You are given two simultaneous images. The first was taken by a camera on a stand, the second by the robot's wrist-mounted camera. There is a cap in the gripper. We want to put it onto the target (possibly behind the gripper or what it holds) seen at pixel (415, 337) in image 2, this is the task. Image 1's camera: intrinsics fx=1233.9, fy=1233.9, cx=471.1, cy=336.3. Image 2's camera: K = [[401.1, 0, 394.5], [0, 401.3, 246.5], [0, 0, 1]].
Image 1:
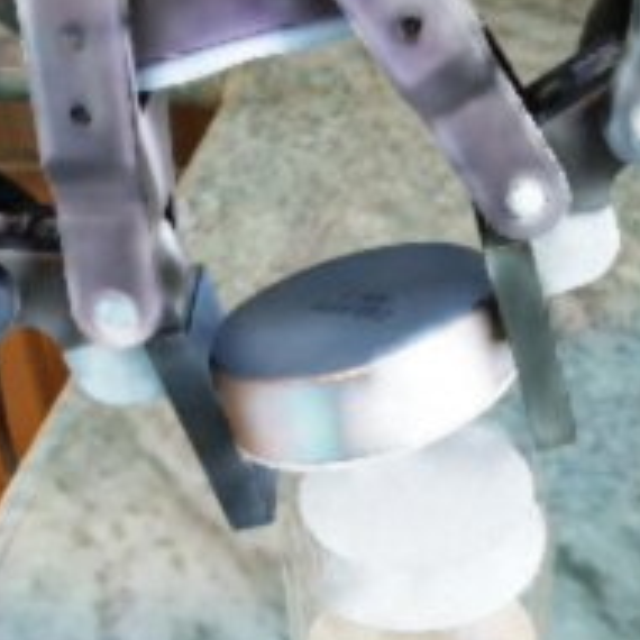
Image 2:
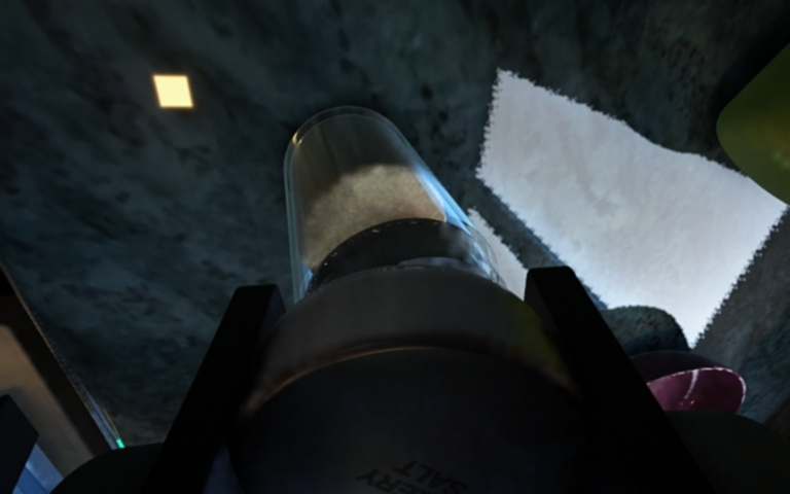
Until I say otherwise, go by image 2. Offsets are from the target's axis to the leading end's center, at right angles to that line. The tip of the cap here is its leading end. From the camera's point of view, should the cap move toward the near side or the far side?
Toward the far side.
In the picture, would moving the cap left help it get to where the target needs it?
No
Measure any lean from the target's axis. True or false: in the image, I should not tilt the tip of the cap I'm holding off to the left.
False
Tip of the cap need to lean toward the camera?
Yes
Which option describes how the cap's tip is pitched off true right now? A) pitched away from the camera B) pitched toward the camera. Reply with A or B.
A
